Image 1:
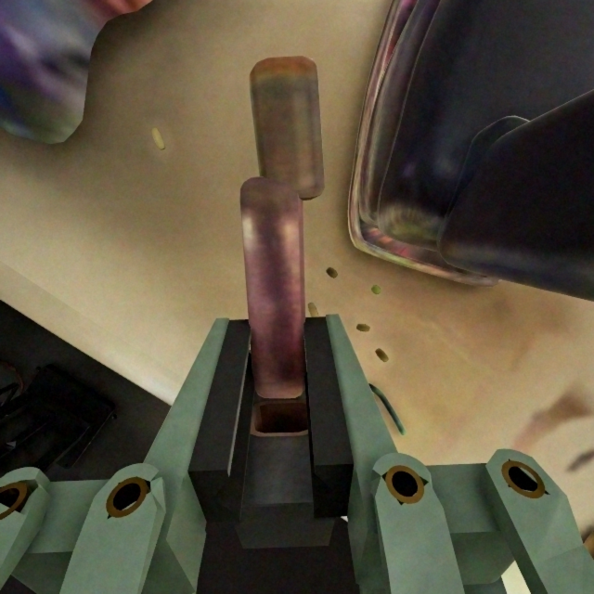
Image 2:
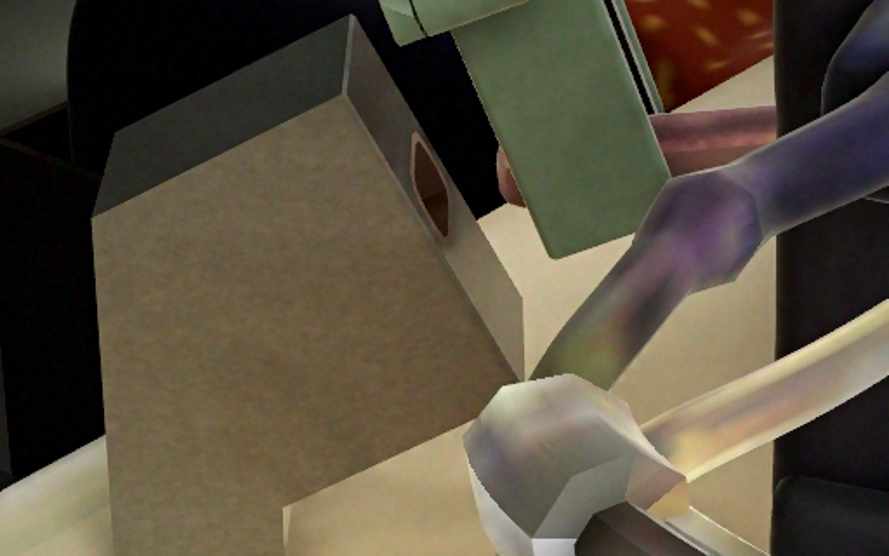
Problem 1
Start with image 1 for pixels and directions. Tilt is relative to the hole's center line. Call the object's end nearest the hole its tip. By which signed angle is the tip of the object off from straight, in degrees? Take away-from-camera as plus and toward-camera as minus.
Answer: -23.0°

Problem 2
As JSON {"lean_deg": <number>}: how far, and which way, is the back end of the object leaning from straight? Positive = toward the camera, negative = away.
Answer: {"lean_deg": -23.0}

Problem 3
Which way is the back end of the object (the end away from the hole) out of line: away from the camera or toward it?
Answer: Away from the camera

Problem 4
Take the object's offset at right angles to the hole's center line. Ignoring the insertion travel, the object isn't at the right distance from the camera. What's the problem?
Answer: It's too far from the camera.

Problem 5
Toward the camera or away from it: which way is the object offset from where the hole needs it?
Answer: Away
